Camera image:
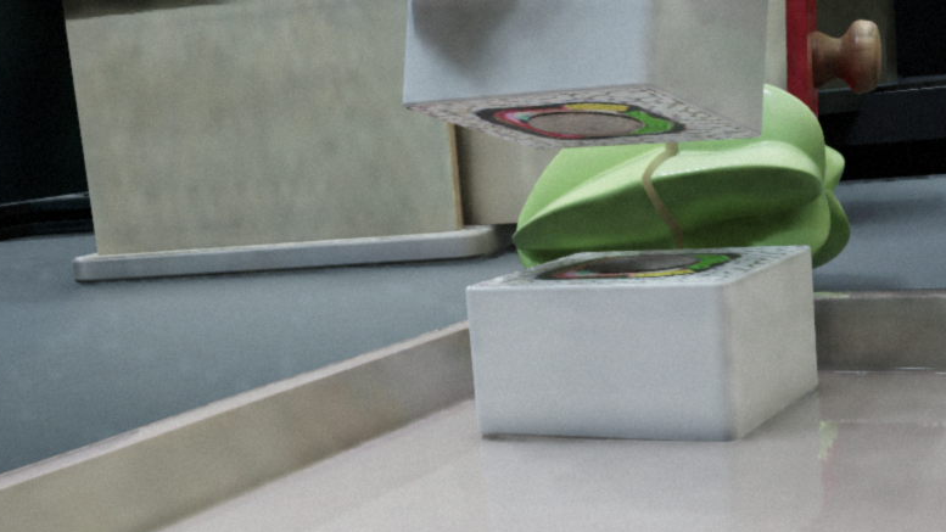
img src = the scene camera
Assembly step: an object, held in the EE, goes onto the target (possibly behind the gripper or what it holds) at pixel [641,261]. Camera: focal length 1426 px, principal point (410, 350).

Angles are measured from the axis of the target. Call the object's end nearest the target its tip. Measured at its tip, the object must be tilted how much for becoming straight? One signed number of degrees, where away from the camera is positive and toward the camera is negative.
+12°
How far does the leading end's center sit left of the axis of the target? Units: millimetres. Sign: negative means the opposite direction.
6.4
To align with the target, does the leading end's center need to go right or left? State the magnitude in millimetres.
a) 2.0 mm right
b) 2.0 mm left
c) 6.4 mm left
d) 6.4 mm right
d
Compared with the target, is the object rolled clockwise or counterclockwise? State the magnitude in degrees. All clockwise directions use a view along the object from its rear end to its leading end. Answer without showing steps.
3° clockwise
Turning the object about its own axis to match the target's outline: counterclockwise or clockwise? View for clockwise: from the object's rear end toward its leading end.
Counterclockwise
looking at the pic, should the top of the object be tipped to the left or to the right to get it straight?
left
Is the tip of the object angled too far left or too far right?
Too far left
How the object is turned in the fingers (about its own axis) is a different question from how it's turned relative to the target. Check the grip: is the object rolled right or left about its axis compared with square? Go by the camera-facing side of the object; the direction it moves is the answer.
Right
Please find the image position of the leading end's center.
(584, 126)
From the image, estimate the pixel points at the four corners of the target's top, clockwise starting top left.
(458, 284), (577, 248), (815, 240), (725, 278)
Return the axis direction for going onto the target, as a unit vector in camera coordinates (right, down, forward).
[0.10, 0.98, 0.16]
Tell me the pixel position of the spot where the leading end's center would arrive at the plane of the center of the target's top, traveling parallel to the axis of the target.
(595, 264)
